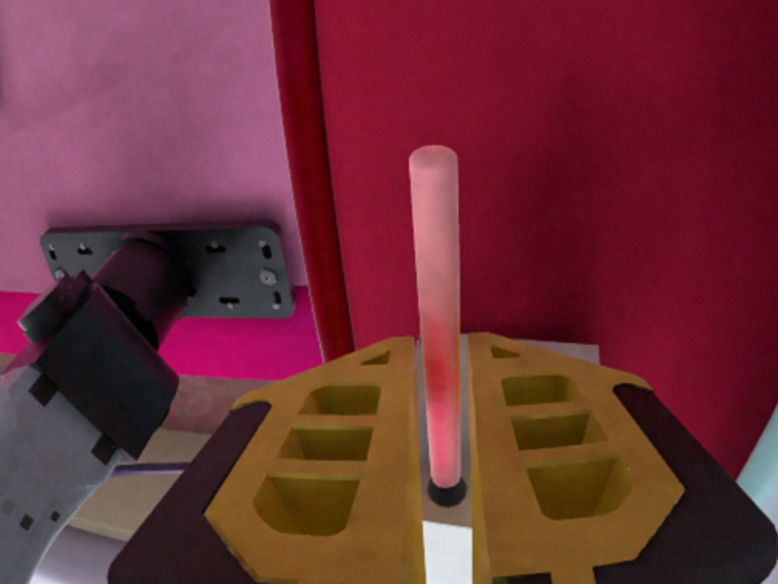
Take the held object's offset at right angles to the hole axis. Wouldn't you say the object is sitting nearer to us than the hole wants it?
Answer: No
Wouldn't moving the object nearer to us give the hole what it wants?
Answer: Yes
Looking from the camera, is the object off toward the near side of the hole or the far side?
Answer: Far side
